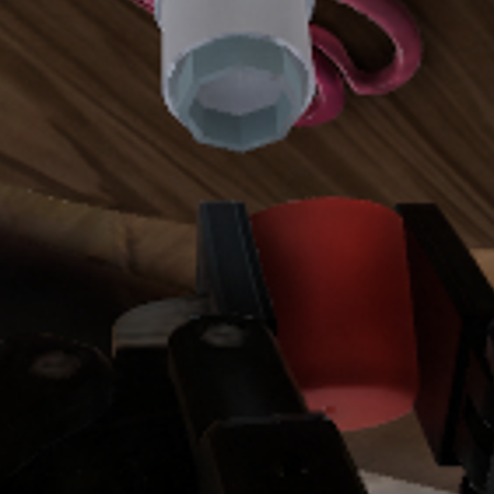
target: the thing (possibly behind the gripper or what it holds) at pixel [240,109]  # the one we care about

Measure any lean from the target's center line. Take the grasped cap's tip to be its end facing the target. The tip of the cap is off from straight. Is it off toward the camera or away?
toward
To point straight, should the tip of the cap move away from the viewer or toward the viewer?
away
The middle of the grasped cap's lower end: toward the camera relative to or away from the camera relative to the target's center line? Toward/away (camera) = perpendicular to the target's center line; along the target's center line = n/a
Away
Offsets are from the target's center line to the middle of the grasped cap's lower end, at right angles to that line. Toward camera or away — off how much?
10 mm away from the camera.
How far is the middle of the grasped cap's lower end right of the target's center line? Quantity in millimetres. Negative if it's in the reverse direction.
10
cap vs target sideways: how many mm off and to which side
10 mm, right
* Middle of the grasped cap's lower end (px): (317, 237)
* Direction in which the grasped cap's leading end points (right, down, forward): [-0.02, -0.89, 0.45]
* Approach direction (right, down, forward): [0.01, -0.76, 0.64]
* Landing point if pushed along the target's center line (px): (308, 147)
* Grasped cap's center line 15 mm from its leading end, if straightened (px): (325, 321)
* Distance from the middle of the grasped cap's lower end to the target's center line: 14 mm
